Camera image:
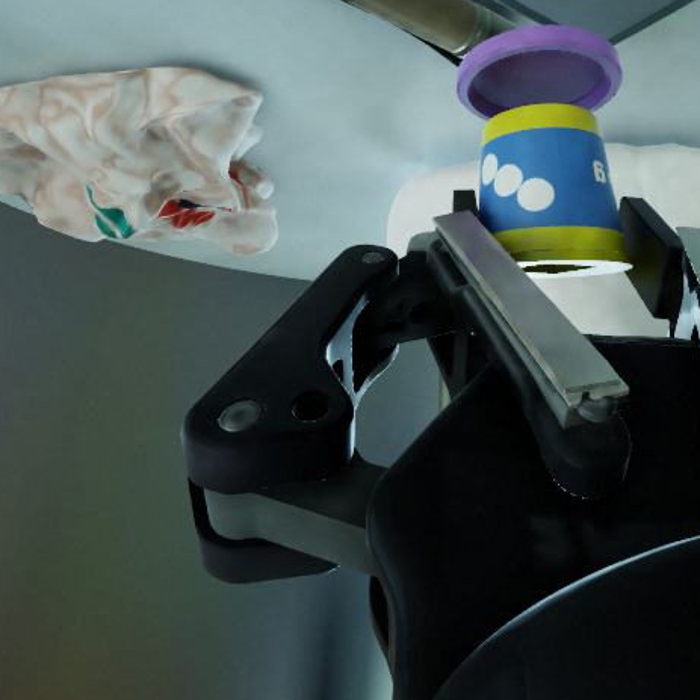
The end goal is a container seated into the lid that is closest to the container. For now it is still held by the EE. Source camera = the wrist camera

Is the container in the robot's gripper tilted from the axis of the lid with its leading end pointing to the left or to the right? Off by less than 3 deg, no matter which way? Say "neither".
neither
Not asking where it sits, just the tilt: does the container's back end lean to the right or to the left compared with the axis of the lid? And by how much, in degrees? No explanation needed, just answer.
1 deg right
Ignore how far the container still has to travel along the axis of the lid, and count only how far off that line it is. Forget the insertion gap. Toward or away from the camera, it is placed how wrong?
Too far away from the camera
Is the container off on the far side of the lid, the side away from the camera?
Yes
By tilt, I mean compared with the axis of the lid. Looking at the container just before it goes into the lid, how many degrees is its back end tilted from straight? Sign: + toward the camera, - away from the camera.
-5°
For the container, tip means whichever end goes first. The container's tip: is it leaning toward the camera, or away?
toward
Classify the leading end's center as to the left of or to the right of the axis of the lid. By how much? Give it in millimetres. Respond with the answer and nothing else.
0 mm
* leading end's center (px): [539, 126]
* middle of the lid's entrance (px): [537, 91]
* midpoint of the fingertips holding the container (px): [542, 217]
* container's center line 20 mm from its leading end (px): [543, 184]
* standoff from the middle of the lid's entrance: 6 mm
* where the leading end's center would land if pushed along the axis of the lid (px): [538, 110]
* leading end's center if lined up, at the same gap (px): [538, 108]
